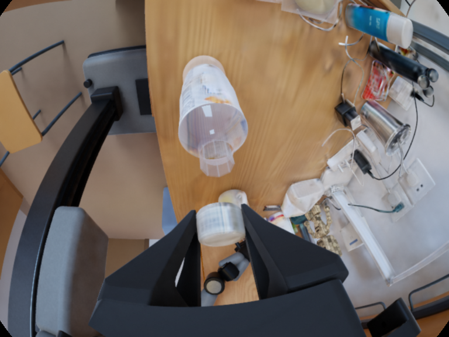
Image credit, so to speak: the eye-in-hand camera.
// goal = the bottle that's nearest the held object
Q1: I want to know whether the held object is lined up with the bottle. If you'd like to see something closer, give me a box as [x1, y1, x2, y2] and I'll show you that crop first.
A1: [140, 130, 280, 270]
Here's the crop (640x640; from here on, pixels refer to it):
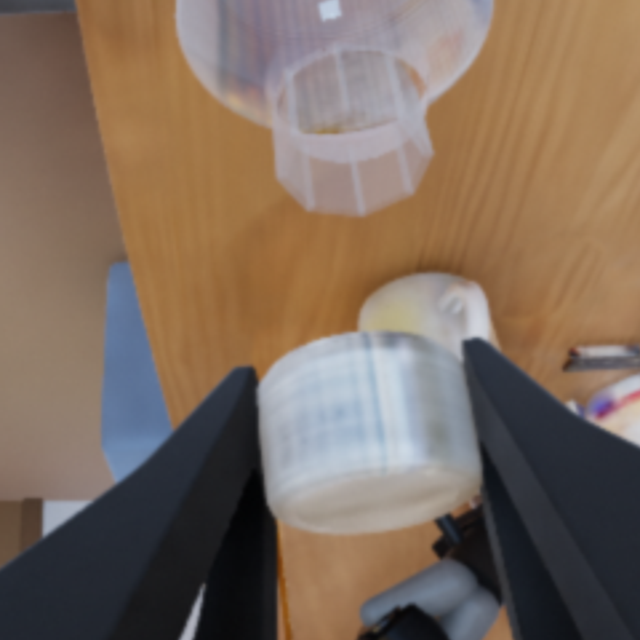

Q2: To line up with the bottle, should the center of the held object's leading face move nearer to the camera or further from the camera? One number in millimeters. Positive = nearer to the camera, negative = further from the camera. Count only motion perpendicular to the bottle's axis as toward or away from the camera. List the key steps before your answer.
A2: Leading end at [359, 376], bottle at [355, 167]
Gap along the axis ≈ 29.4 mm
Pushed straight on, it lands at [336, 217]
Its miss has a component of 46.4 px further from the camera
Scale that way ≈ 4.19 px/mm
Offset = 46.4 / 4.19 = 11.1 mm
=> 11.1
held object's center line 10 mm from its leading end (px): [368, 440]
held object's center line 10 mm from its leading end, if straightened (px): [369, 440]
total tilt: 2°
